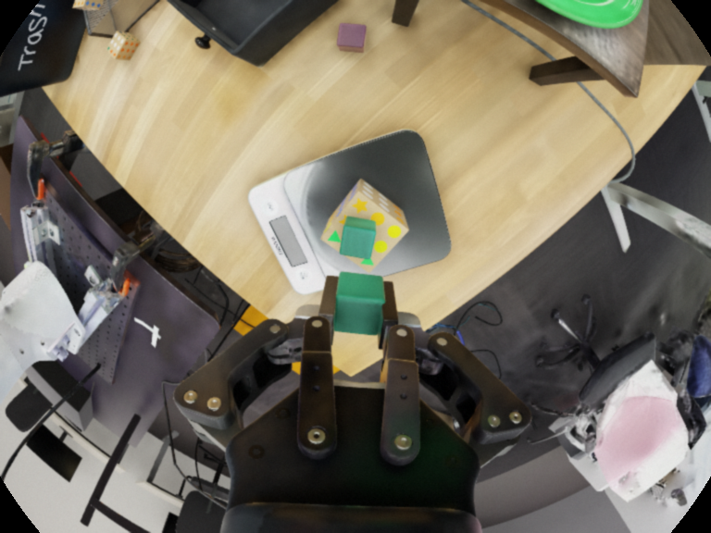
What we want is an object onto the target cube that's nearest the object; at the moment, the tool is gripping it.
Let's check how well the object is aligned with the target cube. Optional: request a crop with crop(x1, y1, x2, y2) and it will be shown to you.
crop(300, 150, 460, 310)
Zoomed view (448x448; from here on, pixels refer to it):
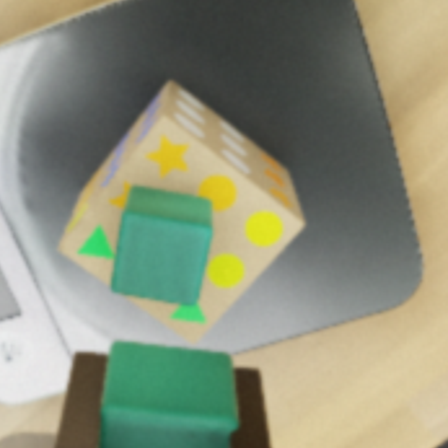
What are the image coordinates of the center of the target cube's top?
(160, 262)
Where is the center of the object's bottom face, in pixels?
(164, 393)
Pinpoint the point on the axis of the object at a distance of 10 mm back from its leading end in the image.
(164, 420)
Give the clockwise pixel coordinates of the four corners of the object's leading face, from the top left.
(111, 335), (233, 350), (213, 445), (101, 432)
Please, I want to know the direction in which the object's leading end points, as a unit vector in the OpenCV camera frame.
[0.03, -0.50, 0.86]
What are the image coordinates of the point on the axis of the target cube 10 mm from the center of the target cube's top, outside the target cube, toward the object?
(158, 277)
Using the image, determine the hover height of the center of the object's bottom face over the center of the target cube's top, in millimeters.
59.5
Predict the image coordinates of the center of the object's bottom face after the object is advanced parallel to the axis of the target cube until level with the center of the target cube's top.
(174, 275)
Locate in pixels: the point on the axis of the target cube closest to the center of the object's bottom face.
(147, 376)
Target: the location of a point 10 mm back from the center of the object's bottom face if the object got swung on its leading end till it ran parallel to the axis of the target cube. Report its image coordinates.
(162, 419)
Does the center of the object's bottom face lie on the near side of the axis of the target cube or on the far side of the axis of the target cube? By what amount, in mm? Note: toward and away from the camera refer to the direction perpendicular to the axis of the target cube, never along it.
3.8 mm to the far side
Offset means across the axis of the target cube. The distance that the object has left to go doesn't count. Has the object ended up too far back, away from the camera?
Yes
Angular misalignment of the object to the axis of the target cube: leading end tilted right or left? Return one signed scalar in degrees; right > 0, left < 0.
-2
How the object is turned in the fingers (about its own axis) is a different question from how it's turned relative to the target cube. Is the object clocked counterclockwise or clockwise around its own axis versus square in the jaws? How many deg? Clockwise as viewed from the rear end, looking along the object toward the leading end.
2 deg clockwise
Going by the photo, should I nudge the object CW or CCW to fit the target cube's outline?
Nudge it 3° CW.
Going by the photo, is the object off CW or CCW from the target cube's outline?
It's off 3° CCW.
